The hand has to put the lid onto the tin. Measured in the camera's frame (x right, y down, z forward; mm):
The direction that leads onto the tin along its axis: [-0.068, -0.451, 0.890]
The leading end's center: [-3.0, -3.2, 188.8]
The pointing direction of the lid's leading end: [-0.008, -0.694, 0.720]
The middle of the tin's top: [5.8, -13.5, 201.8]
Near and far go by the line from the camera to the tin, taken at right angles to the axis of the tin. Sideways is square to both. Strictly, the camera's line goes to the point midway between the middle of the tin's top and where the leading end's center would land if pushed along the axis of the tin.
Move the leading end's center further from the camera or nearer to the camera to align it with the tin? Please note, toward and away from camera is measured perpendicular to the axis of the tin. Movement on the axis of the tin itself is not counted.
nearer
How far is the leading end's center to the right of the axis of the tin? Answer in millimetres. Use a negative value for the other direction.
-10.3
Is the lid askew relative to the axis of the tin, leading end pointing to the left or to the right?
right
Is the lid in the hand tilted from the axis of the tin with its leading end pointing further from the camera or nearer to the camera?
nearer
